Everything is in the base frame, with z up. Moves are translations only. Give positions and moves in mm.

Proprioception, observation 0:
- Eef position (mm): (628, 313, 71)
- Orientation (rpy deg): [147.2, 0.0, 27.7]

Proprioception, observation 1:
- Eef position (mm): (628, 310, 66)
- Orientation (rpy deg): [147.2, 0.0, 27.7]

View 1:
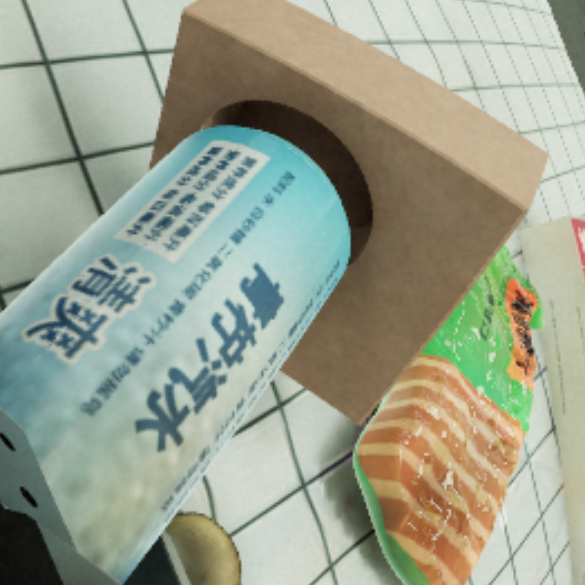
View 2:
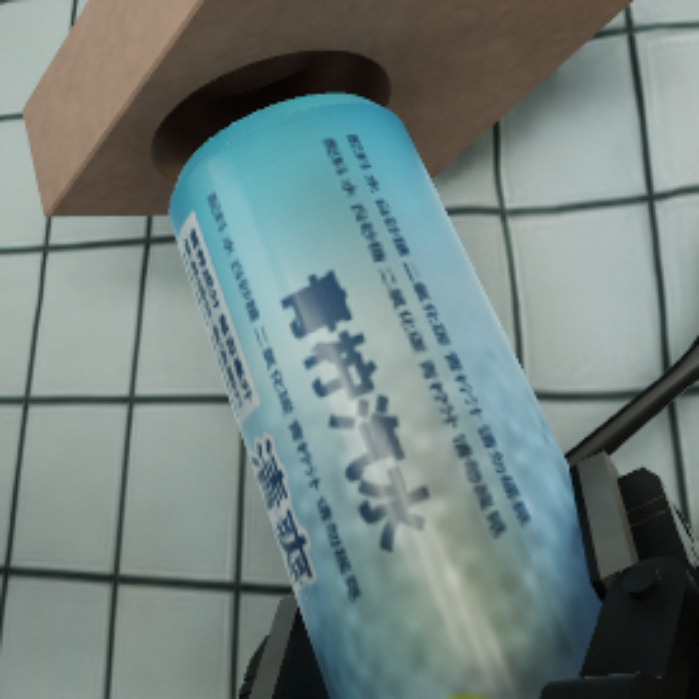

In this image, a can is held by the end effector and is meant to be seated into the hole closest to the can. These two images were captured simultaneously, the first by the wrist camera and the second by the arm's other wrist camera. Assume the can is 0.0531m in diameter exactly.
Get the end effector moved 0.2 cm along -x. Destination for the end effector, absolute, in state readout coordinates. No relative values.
(626, 310, 66)
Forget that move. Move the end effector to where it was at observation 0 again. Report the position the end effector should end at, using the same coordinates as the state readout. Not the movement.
(628, 313, 71)
